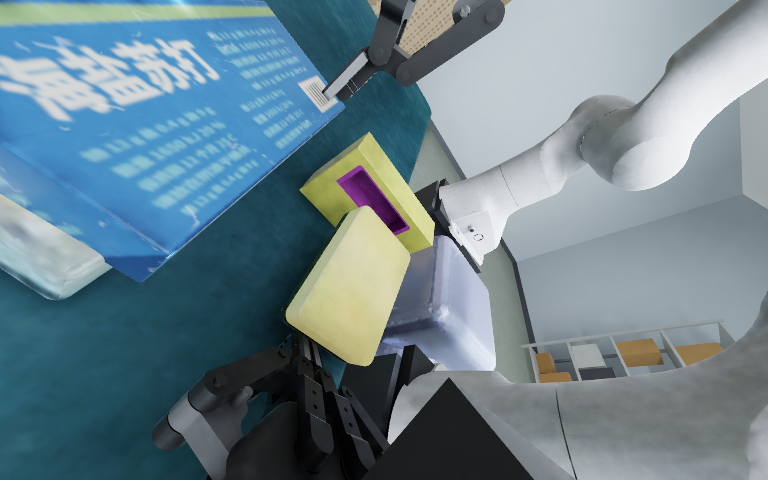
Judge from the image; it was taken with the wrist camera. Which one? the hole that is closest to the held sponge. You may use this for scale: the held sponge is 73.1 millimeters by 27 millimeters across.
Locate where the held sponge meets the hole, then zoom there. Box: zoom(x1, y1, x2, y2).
zoom(240, 60, 510, 330)
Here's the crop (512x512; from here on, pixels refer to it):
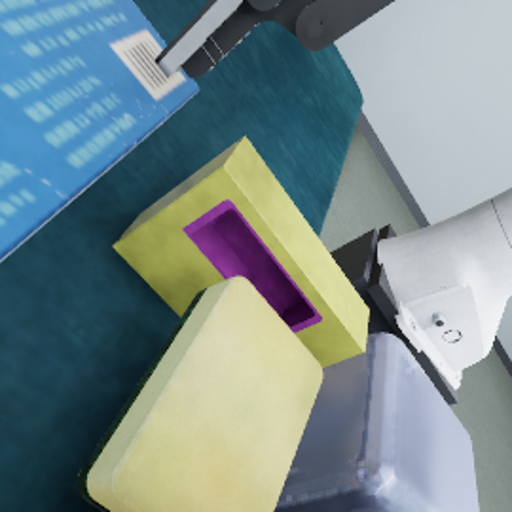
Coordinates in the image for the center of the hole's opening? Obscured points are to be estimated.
(255, 276)
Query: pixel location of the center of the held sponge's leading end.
(267, 328)
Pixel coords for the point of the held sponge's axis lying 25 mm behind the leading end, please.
(248, 365)
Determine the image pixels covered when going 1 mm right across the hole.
1.9
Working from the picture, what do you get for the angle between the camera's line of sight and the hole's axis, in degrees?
36
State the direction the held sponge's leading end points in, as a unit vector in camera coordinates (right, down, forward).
[0.35, -0.73, 0.59]
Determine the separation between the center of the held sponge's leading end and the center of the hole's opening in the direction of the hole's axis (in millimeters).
29.4
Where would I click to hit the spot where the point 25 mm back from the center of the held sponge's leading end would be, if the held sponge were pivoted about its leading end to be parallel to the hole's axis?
(255, 362)
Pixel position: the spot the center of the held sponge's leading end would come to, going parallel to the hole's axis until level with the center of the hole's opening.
(278, 294)
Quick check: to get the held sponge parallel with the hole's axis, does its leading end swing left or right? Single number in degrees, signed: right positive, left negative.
-6
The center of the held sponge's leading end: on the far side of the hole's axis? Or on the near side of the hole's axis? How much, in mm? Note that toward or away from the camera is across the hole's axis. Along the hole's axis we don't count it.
6.0 mm to the far side
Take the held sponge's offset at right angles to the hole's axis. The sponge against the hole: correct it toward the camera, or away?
toward the camera
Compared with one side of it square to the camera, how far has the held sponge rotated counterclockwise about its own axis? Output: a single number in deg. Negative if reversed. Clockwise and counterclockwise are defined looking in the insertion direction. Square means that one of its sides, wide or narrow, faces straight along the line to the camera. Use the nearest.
-33
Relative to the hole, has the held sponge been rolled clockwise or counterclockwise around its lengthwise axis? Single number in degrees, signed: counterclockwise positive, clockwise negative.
0
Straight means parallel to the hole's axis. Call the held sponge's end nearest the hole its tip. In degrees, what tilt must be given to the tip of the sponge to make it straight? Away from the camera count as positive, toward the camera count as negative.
+11°
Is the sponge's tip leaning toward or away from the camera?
It's leaning toward the camera.
